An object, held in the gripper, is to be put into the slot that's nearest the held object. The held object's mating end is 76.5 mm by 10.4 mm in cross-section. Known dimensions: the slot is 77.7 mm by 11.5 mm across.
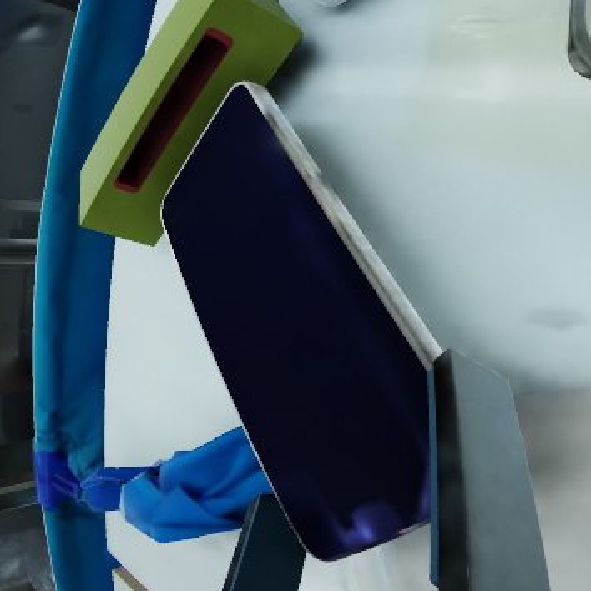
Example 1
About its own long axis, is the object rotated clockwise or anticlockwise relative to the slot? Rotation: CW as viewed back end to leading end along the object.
anticlockwise

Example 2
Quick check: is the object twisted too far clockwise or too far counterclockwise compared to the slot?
counterclockwise

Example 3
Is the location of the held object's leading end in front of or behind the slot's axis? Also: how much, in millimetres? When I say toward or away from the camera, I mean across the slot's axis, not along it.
12.9 mm behind

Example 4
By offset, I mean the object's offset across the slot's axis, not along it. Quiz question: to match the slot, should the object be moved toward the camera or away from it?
Toward it

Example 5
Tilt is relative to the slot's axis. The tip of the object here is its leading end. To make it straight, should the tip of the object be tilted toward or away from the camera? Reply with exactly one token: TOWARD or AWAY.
AWAY

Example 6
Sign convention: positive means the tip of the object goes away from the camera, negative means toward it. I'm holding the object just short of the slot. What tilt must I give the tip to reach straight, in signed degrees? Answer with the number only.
8

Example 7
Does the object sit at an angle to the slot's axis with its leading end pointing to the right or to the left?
left

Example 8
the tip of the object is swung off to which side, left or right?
left
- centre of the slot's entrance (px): (168, 117)
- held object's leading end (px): (203, 147)
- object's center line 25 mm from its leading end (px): (223, 190)
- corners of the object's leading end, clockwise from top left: (234, 79), (254, 86), (179, 203), (159, 200)
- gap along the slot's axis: 8.1 mm
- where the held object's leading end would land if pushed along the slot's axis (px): (200, 136)
